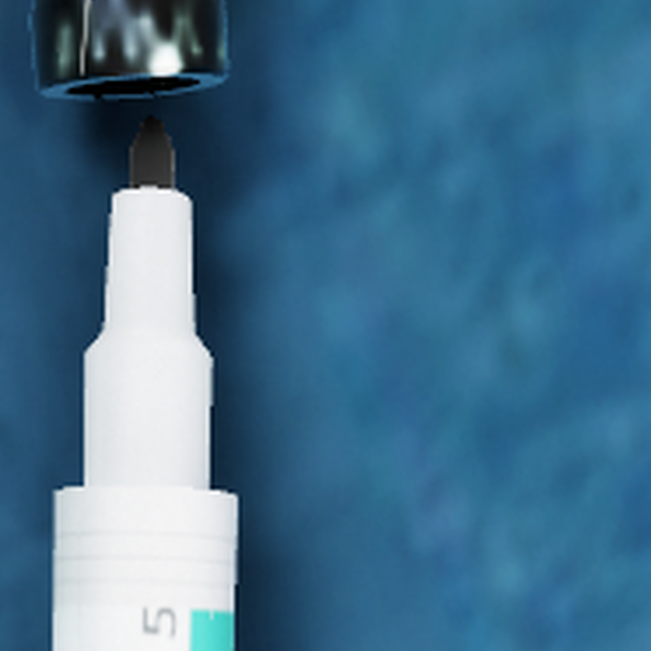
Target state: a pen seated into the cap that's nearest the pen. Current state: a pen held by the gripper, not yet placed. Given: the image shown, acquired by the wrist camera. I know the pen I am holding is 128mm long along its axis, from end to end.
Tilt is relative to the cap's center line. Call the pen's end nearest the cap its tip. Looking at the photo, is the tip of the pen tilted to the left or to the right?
To the right.
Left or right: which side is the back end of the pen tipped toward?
Left
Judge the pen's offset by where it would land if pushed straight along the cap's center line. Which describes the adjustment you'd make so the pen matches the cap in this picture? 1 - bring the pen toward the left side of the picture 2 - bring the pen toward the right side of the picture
1
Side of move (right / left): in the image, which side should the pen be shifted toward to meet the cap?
Left
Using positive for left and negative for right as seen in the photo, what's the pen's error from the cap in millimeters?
-1.5 mm
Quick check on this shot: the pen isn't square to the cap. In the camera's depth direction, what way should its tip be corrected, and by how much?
Toward the camera, 13.4°
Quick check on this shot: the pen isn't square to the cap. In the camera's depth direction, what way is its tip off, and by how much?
Away from the camera, 13.4°
